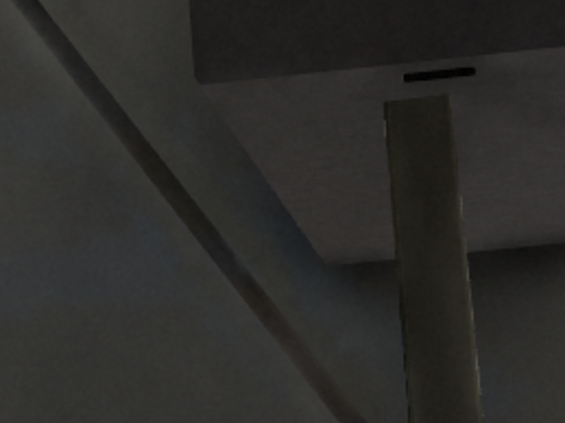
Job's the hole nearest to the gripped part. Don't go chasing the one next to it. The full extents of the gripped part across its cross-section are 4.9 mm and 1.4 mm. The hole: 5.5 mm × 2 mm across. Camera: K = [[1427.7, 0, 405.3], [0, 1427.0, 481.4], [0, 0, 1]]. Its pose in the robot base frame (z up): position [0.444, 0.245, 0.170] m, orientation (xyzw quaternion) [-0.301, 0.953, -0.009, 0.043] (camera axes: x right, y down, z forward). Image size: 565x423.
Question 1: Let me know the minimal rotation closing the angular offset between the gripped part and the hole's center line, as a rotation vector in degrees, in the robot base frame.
[-11, -9, -1]
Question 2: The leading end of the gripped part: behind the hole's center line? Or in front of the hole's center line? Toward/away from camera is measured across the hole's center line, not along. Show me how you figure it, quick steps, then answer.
Leading end at (417, 102), hole at (438, 74)
Gap along the axis ≈ 3.3 mm
Pushed straight in, it lands at (413, 57)
Its miss has a component of 19.6 px toward the viewer
Scale that way ≈ 4.63 px/mm
Offset = 19.6 / 4.63 = 4.2 mm
So: in front
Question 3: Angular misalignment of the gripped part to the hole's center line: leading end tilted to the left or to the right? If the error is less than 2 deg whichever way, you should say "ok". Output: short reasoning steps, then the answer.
Leading end at (417, 102)
20 mm back along its center line: (441, 363)
If it were straight, that would be at (439, 381)
The difference has a component of 3.3 px to the right
At about 14.52 px/mm, that's 3.3 / 14.52 = 0.2 mm
Its rear end leans asin(0.2 / 20) = 1° that way, so its leading end points to the left
So: ok
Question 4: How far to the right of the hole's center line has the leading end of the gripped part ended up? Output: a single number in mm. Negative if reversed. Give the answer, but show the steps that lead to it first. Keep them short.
Leading end at (417, 102), hole at (438, 74)
Gap along the axis ≈ 3.3 mm
Pushed straight in, it lands at (413, 57)
Its miss has a component of 23.6 px to the left
Scale that way ≈ 13.74 px/mm
Offset = 23.6 / 13.74 = 1.7 mm
So: -1.7
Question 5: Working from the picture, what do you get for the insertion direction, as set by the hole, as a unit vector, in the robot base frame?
[0.64, -0.77, 0.00]
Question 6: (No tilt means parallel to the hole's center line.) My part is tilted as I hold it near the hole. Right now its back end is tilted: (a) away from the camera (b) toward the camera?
b
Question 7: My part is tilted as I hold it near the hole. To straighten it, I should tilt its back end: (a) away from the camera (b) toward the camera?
a
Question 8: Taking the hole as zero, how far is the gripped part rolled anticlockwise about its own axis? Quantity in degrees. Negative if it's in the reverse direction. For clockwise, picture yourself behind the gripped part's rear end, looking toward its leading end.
0
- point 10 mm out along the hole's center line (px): (449, 207)
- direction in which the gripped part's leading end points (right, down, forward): [-0.08, -0.95, 0.29]
